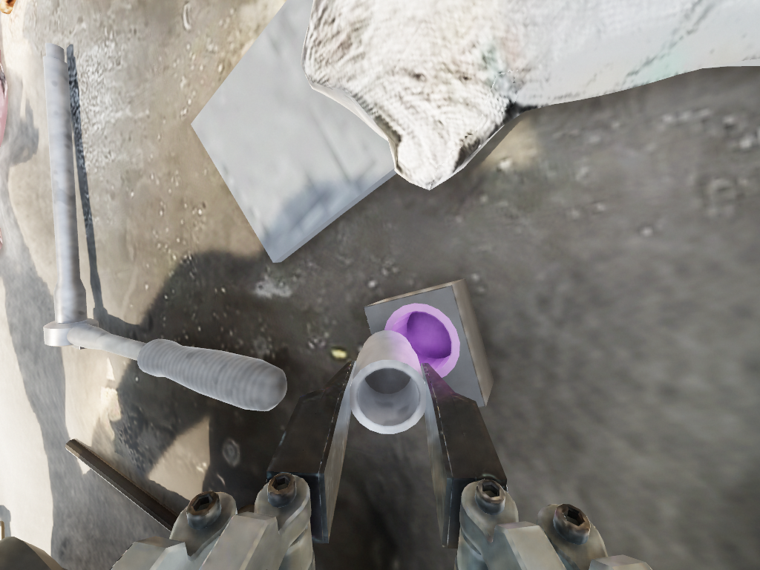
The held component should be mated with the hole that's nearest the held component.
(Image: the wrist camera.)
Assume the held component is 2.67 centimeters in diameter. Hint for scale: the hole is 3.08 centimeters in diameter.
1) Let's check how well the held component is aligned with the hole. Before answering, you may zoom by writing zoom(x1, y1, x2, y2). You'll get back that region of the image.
zoom(270, 250, 500, 480)
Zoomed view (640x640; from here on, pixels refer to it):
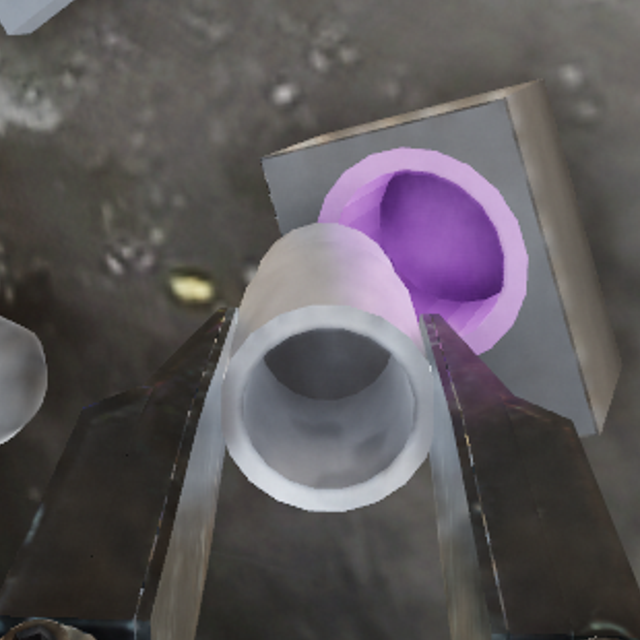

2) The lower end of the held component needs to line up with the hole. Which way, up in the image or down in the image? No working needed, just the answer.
up

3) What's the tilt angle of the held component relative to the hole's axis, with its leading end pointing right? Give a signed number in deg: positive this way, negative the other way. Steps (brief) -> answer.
Leading end at [325, 292]
30 mm back along its center line: [327, 373]
If it were straight, that would be at [233, 361]
The difference has a component of 86.4 px right
At about 6.71 px/mm, that's 86.4 / 6.71 = 12.9 mm
Its back end leans asin(12.9 / 30) = 25° that way, so its leading end points left
=> -25

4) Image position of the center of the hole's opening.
[415, 257]

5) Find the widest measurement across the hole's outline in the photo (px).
182 px

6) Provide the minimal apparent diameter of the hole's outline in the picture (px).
159 px

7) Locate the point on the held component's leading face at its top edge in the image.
[325, 222]

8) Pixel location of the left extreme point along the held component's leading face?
[253, 292]

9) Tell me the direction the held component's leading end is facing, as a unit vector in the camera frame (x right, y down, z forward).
[0.01, -0.14, 0.99]

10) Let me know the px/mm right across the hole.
5.5

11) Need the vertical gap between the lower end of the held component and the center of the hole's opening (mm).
13.0 mm

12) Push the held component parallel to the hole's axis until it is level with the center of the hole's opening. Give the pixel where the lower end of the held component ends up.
[355, 269]

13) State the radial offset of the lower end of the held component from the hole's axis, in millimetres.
11.8 mm
